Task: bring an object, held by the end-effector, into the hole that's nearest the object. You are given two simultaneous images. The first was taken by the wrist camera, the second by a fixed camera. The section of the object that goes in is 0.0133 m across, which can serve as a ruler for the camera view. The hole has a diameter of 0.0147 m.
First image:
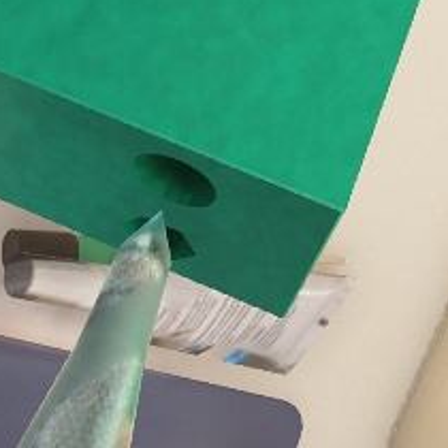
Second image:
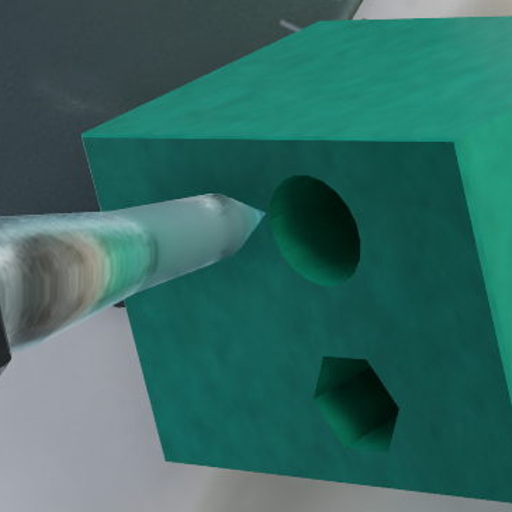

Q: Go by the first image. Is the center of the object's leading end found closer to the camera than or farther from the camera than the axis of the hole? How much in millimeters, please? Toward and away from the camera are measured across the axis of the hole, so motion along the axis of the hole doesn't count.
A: closer, 5 mm

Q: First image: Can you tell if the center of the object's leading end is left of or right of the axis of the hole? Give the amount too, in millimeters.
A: 0 mm

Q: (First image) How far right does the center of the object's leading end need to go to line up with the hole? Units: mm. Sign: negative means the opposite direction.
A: 0

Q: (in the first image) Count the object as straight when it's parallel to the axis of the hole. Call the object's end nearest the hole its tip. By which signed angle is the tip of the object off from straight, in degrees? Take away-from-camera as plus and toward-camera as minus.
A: +10.8°

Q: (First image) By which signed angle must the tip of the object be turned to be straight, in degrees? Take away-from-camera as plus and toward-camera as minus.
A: -10.8°

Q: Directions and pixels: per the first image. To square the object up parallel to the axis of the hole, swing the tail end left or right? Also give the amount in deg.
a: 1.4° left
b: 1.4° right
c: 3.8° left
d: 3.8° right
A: c

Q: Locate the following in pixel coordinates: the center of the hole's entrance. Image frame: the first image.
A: (173, 181)

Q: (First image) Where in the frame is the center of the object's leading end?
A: (161, 209)

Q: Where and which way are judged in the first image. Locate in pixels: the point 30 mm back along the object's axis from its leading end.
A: (101, 378)

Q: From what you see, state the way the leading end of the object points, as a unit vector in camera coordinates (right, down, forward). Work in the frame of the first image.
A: [0.26, -0.69, 0.68]

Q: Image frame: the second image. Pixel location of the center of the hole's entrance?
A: (314, 230)

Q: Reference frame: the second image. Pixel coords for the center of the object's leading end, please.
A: (266, 213)

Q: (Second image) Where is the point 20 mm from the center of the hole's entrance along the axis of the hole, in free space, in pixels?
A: (206, 289)

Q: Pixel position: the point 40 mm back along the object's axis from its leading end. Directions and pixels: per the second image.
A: (41, 274)

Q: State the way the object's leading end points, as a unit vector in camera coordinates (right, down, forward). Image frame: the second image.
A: [0.64, -0.19, 0.74]

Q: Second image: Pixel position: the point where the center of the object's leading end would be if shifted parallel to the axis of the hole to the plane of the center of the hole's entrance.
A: (308, 190)

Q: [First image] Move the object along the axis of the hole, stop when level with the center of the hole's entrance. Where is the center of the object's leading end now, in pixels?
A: (180, 167)
